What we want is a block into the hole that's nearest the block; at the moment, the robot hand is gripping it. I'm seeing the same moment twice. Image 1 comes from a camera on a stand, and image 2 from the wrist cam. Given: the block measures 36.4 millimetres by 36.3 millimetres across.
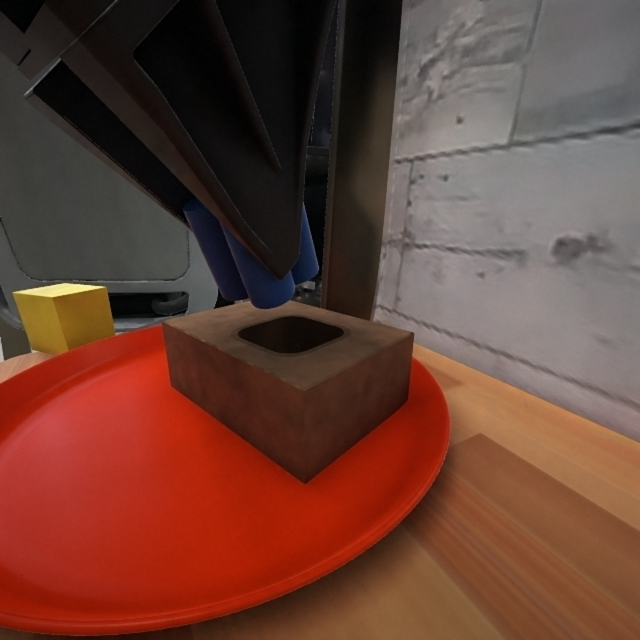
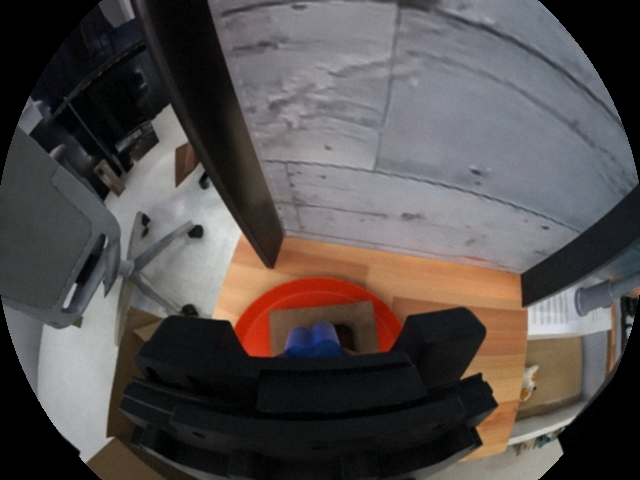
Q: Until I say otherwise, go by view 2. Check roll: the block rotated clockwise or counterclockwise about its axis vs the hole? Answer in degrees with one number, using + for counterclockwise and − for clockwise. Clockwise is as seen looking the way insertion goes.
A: 6.9
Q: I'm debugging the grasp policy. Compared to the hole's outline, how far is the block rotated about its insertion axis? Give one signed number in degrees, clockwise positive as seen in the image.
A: -6.9°
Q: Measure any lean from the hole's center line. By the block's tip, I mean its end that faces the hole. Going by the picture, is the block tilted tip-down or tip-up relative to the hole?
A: tip-up
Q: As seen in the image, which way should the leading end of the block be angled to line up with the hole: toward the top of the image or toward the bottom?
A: bottom
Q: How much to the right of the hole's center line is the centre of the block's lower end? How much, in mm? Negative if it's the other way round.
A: -15
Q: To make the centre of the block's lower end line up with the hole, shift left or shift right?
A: right
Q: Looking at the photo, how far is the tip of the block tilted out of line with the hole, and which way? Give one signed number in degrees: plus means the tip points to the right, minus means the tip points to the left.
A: -6.0°
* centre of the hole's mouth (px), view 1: (291, 332)
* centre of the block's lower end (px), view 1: (270, 281)
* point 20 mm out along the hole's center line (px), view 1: (290, 285)
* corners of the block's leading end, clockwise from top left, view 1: (213, 296), (266, 256), (326, 265), (276, 313)
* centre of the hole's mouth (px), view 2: (334, 345)
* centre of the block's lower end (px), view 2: (314, 345)
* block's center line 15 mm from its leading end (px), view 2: (314, 353)
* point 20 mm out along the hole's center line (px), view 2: (333, 346)
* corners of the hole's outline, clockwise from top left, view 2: (310, 326), (353, 322), (358, 363), (314, 368)
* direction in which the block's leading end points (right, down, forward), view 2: [-0.04, 0.08, 1.00]
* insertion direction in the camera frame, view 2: [0.07, 0.44, 0.90]
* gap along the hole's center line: 19 mm
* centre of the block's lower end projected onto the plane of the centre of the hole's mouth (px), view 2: (316, 345)
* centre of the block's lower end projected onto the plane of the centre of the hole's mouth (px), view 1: (272, 323)
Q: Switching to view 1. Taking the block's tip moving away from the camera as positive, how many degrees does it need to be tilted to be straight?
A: -18.1°
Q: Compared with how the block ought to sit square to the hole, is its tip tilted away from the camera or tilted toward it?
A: Away from the camera
